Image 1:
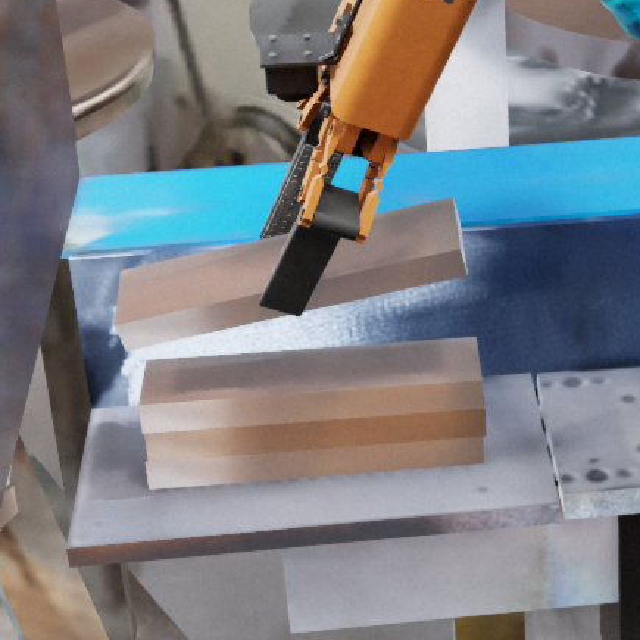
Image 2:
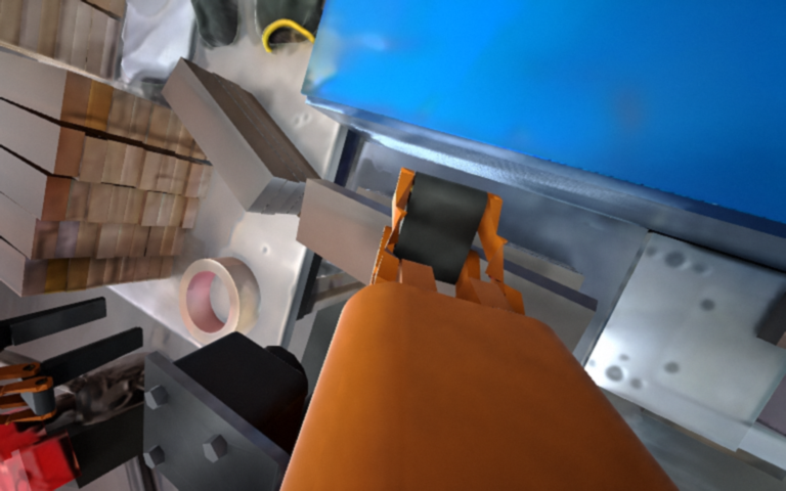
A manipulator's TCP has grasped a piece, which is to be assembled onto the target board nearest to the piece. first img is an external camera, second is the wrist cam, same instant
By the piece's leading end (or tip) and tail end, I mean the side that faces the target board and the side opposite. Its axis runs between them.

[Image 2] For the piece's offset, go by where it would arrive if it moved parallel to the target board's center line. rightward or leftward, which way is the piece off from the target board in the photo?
leftward
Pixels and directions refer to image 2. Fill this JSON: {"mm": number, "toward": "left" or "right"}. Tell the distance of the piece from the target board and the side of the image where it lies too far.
{"mm": 5, "toward": "left"}
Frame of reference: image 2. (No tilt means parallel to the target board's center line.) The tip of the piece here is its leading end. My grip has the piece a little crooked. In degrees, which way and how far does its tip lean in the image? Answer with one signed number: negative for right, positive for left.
-13°
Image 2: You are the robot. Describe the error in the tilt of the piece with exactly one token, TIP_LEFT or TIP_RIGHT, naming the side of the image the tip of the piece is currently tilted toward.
TIP_RIGHT
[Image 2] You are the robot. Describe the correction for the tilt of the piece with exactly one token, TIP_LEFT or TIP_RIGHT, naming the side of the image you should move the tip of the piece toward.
TIP_LEFT
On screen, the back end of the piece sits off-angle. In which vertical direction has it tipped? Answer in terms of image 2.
Down
